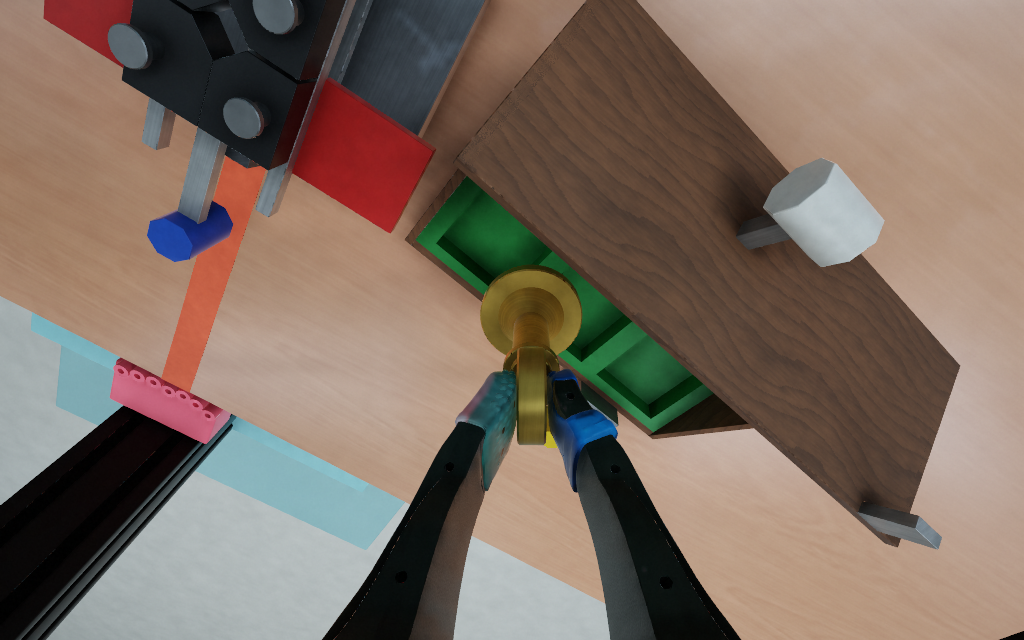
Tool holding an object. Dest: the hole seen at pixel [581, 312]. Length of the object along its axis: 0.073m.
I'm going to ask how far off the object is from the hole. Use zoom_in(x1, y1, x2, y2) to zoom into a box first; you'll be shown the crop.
zoom_in(270, 10, 790, 530)
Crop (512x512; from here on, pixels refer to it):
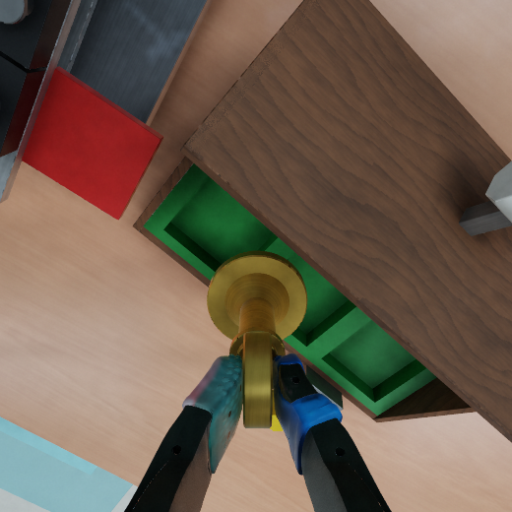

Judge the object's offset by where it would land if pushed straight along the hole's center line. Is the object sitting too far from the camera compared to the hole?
No

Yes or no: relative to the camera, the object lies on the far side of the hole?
No

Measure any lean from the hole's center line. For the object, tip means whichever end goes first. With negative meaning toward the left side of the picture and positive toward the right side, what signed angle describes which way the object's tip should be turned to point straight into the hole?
+5°

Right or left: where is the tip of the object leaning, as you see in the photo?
left

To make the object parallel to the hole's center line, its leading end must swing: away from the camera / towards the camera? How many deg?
towards, 5 degrees

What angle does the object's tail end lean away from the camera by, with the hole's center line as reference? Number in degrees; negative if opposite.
-5

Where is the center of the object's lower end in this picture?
[257, 296]

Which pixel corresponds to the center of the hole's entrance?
[306, 297]

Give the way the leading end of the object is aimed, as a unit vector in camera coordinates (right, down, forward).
[0.03, -0.43, 0.90]

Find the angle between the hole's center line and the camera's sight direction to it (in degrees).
29 degrees

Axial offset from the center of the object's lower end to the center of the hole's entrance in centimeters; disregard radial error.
4.26 cm

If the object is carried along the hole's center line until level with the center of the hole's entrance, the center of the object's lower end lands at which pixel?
[264, 253]

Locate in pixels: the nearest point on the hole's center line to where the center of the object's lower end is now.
[306, 346]
